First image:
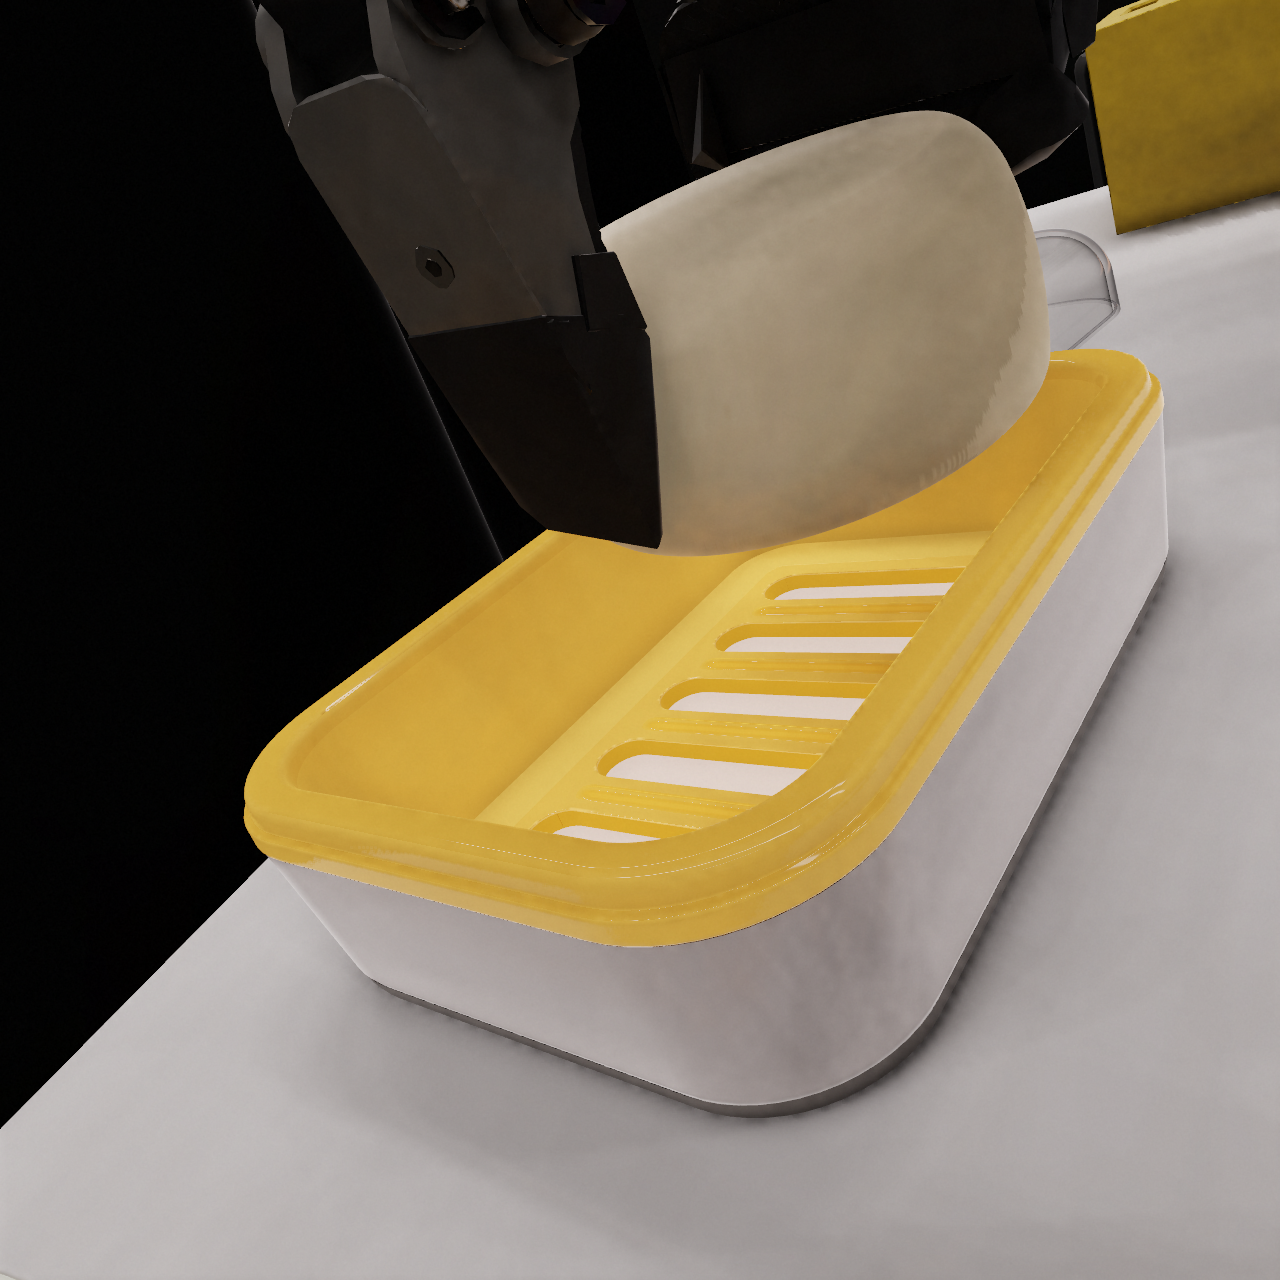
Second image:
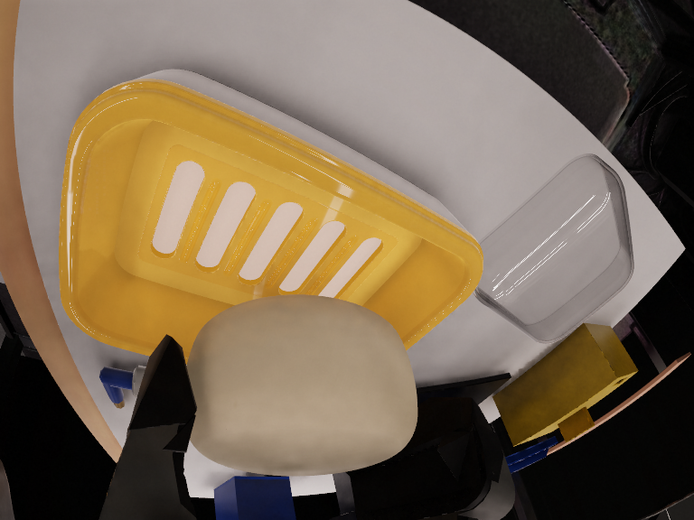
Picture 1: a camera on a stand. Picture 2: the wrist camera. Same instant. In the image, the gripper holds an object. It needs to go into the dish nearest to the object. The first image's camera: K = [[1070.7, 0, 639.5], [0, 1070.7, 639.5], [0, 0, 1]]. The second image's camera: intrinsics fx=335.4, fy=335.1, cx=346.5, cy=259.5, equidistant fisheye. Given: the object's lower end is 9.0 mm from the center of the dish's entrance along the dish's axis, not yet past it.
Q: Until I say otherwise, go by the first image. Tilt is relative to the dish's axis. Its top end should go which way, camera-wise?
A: Away from the camera.
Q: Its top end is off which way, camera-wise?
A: Toward the camera.
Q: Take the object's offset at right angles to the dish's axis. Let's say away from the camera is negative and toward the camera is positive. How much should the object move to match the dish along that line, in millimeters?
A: +5 mm
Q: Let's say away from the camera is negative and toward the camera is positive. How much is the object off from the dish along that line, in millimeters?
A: -5 mm
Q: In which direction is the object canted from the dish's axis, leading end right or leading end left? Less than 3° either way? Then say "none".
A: none
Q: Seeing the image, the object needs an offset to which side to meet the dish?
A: The left
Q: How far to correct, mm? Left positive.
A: 17 mm
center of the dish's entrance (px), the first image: (716, 544)
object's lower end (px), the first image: (806, 436)
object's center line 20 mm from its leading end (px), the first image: (760, 300)
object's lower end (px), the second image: (298, 357)
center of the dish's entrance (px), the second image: (270, 306)
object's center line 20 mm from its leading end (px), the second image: (300, 415)
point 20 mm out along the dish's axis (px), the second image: (275, 365)
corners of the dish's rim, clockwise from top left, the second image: (96, 97), (488, 271), (352, 386), (73, 329)
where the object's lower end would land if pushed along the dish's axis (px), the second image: (295, 334)
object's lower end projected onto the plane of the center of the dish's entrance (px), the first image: (824, 494)
